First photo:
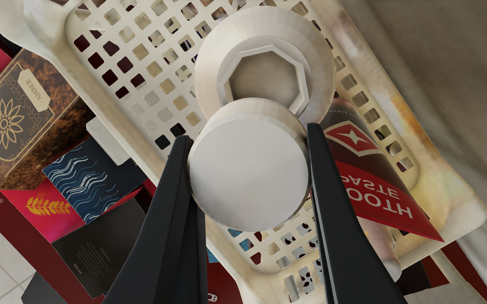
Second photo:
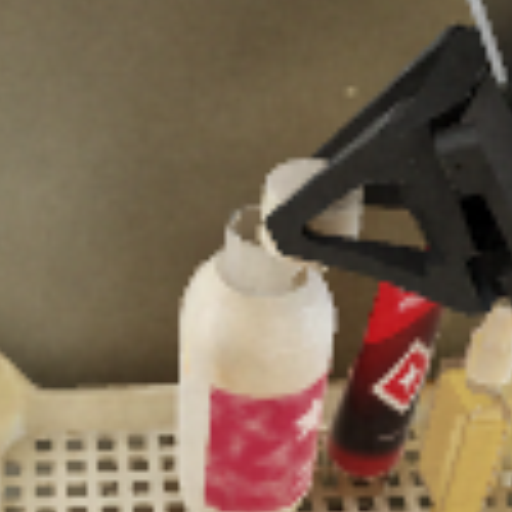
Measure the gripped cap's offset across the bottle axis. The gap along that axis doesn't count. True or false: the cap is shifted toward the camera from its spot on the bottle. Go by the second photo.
True

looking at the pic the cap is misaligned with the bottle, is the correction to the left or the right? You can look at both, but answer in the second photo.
to the left
